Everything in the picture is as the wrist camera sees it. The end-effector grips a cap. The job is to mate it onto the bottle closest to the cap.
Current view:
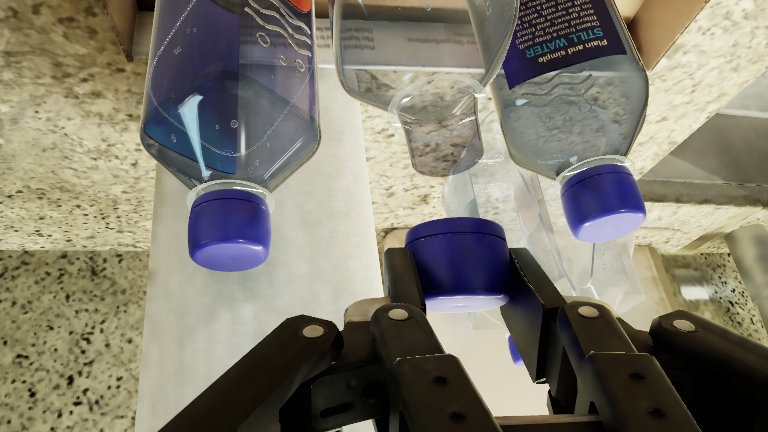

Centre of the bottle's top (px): [447, 157]
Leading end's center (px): [454, 232]
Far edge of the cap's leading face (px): [458, 245]
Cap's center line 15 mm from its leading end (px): [457, 281]
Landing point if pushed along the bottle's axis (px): [440, 162]

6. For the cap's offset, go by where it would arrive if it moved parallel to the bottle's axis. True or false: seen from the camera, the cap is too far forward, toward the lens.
False

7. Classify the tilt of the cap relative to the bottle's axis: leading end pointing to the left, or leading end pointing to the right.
Right

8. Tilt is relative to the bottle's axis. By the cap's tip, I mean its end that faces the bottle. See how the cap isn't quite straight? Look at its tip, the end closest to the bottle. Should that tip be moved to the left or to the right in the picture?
Left

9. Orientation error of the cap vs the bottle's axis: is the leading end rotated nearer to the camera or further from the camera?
Nearer

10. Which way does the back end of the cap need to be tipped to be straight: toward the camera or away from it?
The back end needs to be tipped toward the camera.
